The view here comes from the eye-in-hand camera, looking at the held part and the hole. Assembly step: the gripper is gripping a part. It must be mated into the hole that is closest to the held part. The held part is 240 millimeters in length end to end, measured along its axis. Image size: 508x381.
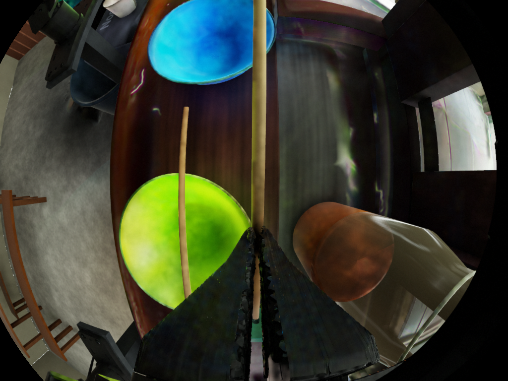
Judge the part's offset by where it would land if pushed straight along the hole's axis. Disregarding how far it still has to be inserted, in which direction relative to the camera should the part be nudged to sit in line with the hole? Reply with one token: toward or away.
away
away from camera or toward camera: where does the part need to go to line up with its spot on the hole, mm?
away from camera, 3.9 mm
